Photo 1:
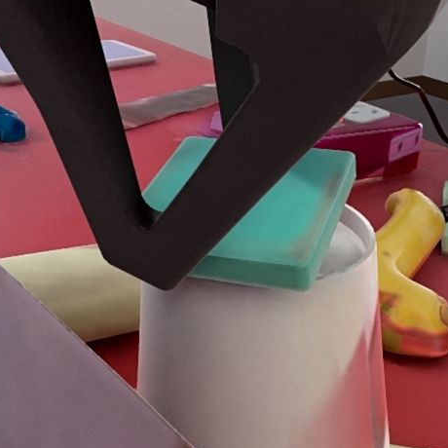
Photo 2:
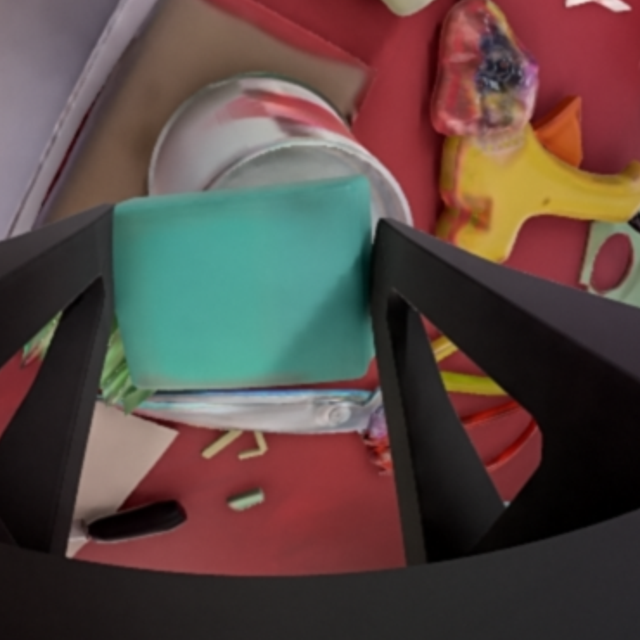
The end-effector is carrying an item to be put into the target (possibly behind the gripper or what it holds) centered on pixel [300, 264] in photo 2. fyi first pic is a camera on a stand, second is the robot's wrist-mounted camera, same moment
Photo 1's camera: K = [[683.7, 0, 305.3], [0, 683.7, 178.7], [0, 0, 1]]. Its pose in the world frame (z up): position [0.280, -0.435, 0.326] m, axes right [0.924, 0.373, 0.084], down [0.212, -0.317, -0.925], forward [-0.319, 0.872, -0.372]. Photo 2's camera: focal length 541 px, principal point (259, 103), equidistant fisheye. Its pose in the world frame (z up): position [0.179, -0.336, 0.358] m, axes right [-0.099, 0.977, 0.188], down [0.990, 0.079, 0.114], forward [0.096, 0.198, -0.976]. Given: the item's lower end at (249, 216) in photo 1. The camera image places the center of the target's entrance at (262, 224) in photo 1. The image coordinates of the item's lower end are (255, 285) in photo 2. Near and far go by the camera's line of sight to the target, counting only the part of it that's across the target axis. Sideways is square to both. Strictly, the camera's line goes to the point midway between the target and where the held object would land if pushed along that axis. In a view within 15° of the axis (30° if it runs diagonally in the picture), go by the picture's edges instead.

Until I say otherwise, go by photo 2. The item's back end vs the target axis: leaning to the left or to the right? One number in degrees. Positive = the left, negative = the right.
8

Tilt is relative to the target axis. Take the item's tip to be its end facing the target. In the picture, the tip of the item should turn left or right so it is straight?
left

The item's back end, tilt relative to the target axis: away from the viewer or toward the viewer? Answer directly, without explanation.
Toward

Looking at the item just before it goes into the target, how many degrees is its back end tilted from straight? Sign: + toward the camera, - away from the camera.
+5°

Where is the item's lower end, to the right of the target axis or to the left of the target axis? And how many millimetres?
10.0 mm left

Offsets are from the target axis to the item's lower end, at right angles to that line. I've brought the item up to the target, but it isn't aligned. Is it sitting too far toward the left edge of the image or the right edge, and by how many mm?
The left edge, 10.0 mm
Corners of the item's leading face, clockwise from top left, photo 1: (193, 155), (356, 174), (323, 300), (113, 270)
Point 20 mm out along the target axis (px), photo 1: (267, 143)
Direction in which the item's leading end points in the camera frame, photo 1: [-0.02, 0.86, 0.51]
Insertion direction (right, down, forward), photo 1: [-0.08, 0.92, 0.37]
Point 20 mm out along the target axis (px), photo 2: (330, 308)
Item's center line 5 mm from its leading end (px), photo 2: (256, 296)
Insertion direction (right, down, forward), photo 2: [-0.19, -0.11, 0.98]
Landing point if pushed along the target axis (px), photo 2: (249, 271)
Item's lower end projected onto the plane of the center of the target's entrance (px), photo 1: (247, 245)
